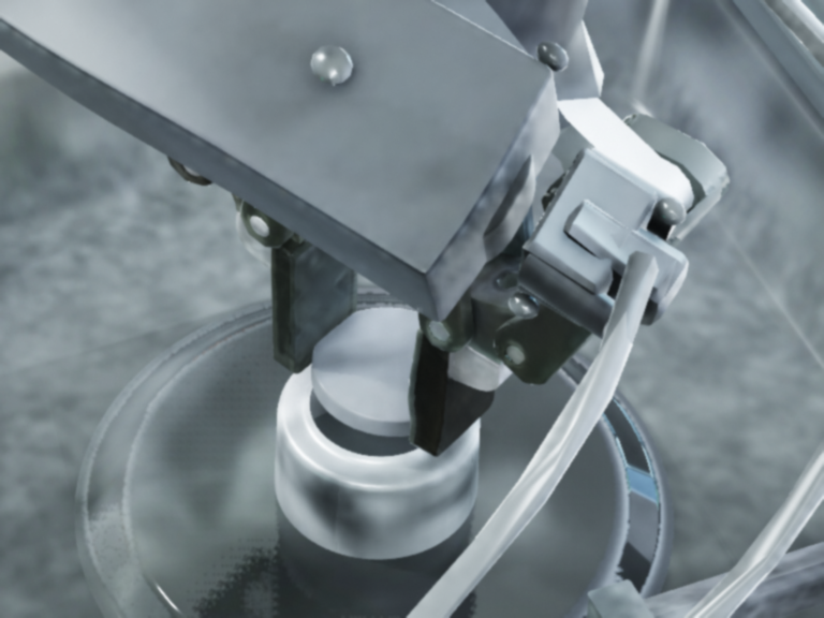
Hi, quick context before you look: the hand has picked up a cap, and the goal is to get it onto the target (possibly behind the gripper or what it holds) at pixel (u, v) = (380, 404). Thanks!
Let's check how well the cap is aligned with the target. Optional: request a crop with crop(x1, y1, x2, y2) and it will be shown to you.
crop(240, 210, 530, 500)
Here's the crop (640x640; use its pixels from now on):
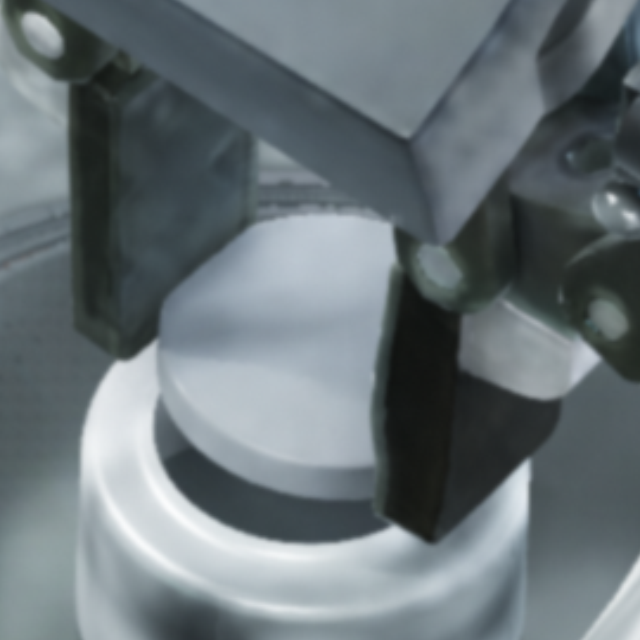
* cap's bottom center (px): (330,375)
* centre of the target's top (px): (309,428)
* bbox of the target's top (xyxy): [145, 308, 473, 551]
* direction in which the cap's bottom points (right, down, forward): [-0.07, 0.71, 0.70]
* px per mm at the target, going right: 10.1
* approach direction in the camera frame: [-0.05, 0.70, 0.72]
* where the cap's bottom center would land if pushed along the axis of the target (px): (328,411)

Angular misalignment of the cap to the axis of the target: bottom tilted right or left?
left

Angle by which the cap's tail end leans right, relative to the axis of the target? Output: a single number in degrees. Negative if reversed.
2

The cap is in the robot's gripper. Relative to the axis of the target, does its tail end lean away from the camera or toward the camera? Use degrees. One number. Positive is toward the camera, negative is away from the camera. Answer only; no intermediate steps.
-1

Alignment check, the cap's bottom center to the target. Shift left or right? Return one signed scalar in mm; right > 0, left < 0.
-1.8

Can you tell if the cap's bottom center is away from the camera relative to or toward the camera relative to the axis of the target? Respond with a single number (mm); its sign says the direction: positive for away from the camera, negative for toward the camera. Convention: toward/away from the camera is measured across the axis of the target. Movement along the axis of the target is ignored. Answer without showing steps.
2.4

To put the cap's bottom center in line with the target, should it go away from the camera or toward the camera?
toward
